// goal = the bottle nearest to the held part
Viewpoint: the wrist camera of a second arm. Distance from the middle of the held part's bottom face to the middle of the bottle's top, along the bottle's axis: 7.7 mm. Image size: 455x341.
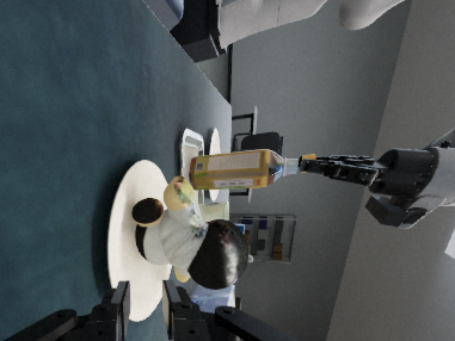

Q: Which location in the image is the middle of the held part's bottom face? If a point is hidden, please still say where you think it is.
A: (301, 164)
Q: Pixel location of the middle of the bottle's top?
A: (297, 166)
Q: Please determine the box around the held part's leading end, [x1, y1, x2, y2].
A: [300, 155, 302, 173]
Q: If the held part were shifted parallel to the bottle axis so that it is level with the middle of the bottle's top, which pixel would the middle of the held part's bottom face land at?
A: (296, 164)
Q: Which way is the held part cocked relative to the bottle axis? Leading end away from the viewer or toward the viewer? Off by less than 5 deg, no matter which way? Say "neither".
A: neither
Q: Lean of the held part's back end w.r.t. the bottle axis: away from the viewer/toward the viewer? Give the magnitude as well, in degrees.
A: 2 deg toward
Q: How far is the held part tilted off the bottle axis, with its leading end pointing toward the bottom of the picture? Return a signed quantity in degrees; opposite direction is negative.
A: 4
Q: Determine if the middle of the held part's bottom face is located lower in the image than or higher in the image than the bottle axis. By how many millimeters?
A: 2 mm higher
